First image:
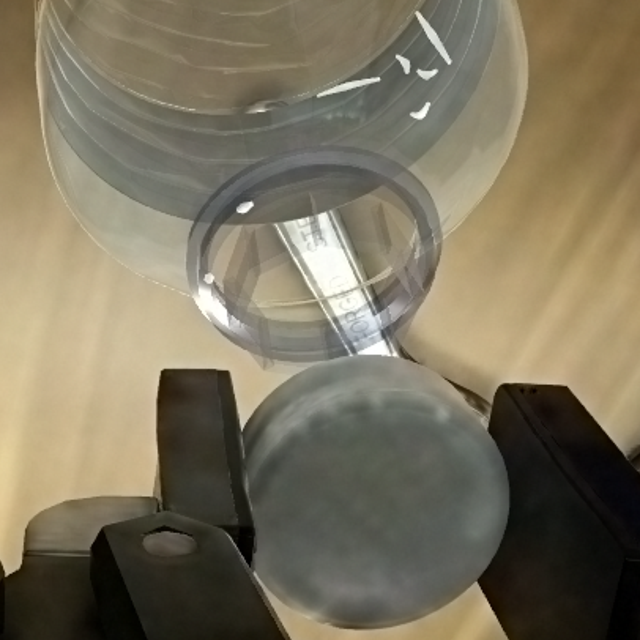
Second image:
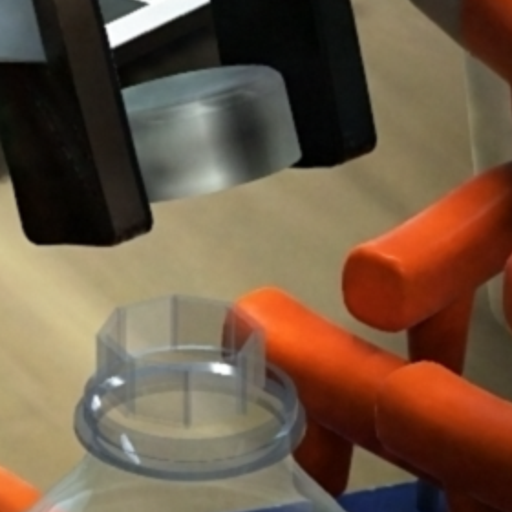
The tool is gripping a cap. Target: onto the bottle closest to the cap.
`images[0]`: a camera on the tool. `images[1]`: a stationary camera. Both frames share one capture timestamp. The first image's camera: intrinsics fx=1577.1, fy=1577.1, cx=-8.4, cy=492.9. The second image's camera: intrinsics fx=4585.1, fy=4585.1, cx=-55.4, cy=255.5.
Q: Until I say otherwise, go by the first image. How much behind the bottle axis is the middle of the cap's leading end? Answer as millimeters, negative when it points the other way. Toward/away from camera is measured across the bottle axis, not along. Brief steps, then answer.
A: The first image: leading end at [356, 473], bottle at [325, 311]
The second image: leading end at [199, 176], bottle at [181, 332]
Let g be the gap along the axis, d the offset away from the first image's camera, and s the offset to the right in the first image
s ≈ 0.0 mm
In the first image it looks 17.1 mm out along the axis: 0.66 g + 0.75 d = 17.1
In the second image it looks 19.7 mm out along the axis: 0.89 g - 0.27 d + 0.37 s = 19.7
Solving: g = 22.9 mm, d = 2.6 mm
Answer: 2.6

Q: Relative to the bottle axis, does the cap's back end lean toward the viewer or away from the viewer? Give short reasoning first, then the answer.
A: Leading end at [356, 473]
10 mm back along its center line: [372, 519]
If it were straight, that would be at [369, 546]
The difference has a component of 21.5 px toward the viewer
At about 6.57 px/mm, that's 21.5 / 6.57 = 3.3 mm
Its back end leans asin(3.3 / 10) = 19° that way, so its leading end points away from the viewer
Answer: toward

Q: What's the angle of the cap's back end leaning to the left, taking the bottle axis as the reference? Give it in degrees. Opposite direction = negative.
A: -4

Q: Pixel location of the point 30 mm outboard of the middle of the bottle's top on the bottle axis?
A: [362, 507]

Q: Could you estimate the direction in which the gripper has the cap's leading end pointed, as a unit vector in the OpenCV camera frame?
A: [0.04, -0.46, 0.89]

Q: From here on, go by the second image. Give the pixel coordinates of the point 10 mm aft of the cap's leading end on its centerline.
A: [182, 99]

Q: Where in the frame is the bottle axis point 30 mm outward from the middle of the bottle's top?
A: [182, 119]

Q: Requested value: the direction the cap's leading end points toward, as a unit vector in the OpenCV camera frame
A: [0.22, 0.96, 0.17]

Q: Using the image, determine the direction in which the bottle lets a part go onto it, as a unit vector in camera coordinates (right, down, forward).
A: [0.02, 0.90, 0.44]

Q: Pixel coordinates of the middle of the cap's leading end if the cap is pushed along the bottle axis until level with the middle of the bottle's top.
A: [197, 337]

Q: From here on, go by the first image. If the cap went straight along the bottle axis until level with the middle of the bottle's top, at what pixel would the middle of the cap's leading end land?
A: [328, 328]

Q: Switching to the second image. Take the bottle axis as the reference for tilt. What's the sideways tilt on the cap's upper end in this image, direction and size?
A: Left, 13°

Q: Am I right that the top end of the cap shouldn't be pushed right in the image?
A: No
